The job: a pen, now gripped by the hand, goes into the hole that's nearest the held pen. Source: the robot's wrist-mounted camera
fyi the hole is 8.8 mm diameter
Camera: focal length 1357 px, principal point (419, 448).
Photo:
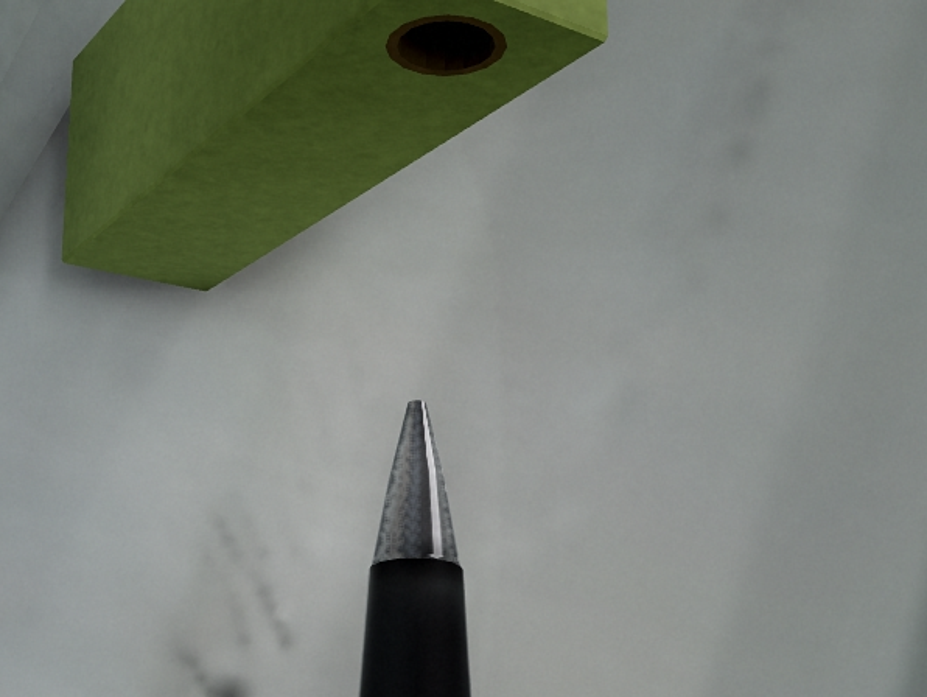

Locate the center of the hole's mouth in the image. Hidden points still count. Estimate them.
(446, 46)
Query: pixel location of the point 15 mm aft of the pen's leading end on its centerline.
(415, 570)
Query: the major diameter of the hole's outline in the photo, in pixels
99
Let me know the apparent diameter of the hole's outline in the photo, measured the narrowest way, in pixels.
49
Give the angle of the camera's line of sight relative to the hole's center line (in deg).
61
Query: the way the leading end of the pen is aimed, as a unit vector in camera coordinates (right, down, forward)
[0.01, -0.94, 0.34]
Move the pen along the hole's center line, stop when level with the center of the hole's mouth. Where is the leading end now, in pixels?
(416, 61)
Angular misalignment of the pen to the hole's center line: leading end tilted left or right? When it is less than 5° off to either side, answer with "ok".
ok
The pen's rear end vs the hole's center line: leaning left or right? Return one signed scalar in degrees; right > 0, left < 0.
0
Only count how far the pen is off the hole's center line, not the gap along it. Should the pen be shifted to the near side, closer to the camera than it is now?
Yes
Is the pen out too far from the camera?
Yes
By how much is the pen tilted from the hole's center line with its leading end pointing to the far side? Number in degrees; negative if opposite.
7
